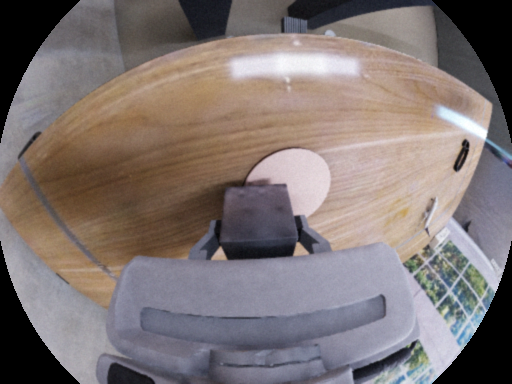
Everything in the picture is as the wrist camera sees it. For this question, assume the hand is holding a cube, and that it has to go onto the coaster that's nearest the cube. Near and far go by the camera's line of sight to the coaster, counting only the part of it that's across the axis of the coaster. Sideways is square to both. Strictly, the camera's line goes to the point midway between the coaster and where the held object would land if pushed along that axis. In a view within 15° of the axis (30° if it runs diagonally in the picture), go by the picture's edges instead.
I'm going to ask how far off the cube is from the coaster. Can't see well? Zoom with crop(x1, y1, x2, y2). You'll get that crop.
crop(140, 50, 400, 310)
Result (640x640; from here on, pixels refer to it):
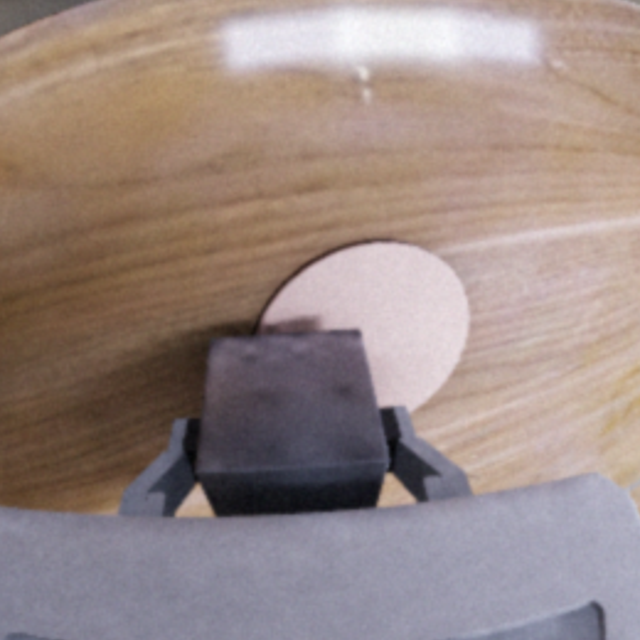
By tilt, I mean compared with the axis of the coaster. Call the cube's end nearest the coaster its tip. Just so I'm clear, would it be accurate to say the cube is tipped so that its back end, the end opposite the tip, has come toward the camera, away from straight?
No
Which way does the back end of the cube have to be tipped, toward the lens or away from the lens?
Toward the lens
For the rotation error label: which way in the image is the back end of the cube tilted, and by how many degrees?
Left, 12°
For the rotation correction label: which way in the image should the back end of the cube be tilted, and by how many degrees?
Right, 12°
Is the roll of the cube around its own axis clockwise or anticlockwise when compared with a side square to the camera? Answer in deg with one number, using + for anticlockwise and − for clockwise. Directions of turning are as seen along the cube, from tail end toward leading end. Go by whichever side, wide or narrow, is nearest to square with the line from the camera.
+1
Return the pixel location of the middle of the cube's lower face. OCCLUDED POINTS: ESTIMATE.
[288, 384]
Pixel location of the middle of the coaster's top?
[367, 353]
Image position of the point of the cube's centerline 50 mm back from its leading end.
[295, 501]
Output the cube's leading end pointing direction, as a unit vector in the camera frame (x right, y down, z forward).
[-0.04, -0.70, 0.71]
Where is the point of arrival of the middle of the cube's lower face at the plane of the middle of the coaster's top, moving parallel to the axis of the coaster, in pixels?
[284, 370]
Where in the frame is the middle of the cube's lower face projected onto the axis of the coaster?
[374, 366]
